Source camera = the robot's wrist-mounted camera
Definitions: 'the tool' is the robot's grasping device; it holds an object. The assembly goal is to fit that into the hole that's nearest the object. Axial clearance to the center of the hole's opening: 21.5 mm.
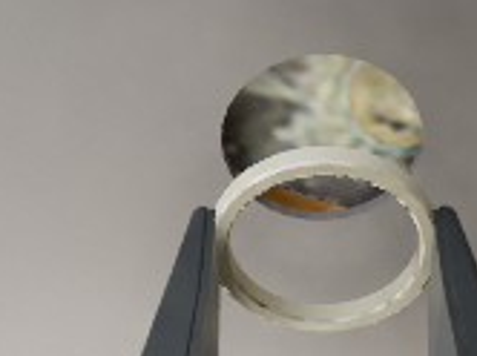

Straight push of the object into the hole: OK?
Yes. It's lined up and straight, so guide it straight in.
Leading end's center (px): (323, 235)
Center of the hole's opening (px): (322, 141)
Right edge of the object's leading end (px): (436, 232)
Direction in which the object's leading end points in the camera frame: [0.00, -0.55, 0.84]
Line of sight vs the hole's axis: 35°
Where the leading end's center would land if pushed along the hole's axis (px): (321, 142)
